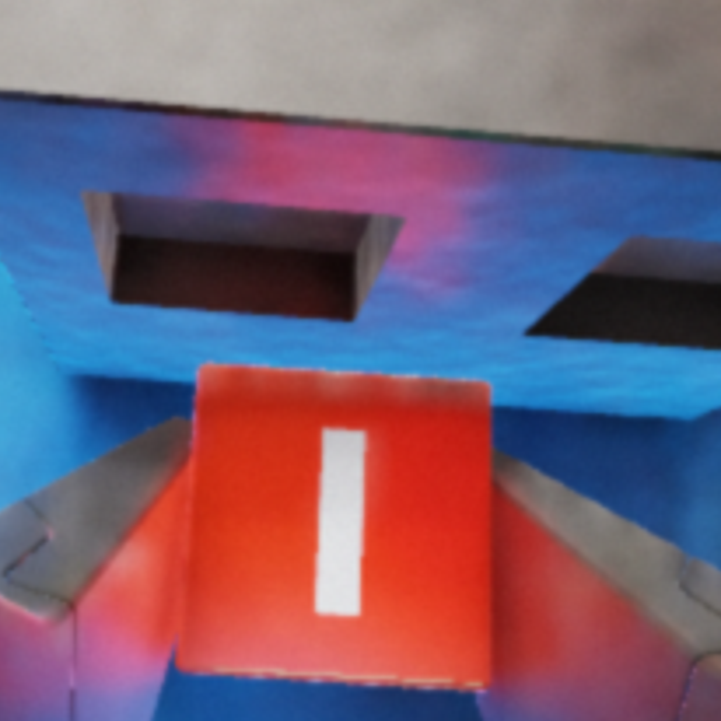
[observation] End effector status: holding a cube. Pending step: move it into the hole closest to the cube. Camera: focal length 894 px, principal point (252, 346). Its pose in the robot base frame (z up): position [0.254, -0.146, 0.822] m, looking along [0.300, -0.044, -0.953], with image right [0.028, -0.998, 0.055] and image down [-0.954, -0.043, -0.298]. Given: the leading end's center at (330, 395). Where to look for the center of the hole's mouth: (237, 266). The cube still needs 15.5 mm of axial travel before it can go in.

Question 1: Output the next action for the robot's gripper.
Tilt the cube's rear end 4 deg toward the viewer, pivoting on its leading end. Twist it 2 deg clockwise, as seen from its rear end. Shift the cube 11.9 mm to the left. Then slide it straight in.
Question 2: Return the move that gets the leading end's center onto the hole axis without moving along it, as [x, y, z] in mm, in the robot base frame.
[0.4, 11.9, -0.5]
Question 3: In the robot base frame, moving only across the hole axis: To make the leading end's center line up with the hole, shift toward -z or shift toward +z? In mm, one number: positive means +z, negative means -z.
-0.5
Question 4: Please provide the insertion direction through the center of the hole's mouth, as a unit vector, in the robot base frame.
[1.00, -0.03, 0.00]
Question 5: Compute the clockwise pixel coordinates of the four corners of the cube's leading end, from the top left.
(197, 360), (493, 379), (431, 421), (207, 407)
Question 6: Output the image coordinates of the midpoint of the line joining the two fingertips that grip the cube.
(306, 472)
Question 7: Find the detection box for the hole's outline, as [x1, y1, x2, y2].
[79, 189, 408, 322]
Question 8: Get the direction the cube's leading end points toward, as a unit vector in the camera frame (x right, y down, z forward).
[0.06, -0.97, 0.23]
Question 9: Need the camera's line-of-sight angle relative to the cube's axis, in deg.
80 deg
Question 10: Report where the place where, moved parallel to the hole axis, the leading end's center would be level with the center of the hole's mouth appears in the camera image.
(335, 272)
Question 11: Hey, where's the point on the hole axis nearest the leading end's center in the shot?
(229, 389)
